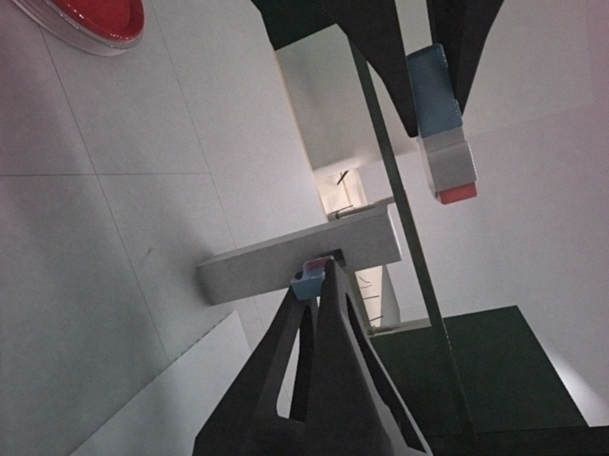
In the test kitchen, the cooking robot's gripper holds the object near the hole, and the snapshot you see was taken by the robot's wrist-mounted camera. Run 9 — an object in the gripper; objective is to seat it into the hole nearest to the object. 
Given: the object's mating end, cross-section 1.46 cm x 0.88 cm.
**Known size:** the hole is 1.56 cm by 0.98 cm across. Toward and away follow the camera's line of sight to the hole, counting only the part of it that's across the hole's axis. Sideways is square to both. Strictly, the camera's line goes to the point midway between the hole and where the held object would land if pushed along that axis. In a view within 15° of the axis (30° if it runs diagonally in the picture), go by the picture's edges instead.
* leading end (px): (322, 266)
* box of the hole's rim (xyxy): [312, 248, 346, 273]
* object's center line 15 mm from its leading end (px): (314, 280)
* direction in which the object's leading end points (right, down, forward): [0.28, -0.30, 0.91]
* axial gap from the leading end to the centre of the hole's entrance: 11 mm
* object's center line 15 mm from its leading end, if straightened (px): (315, 278)
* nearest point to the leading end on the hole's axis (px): (325, 268)
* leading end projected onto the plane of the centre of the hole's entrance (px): (326, 259)
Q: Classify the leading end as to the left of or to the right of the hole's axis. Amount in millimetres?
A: left, 2 mm
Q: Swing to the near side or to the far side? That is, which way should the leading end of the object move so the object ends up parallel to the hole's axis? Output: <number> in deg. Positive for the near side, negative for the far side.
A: -5
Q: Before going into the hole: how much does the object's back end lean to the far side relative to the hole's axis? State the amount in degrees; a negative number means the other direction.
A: 5
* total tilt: 6°
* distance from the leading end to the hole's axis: 2 mm
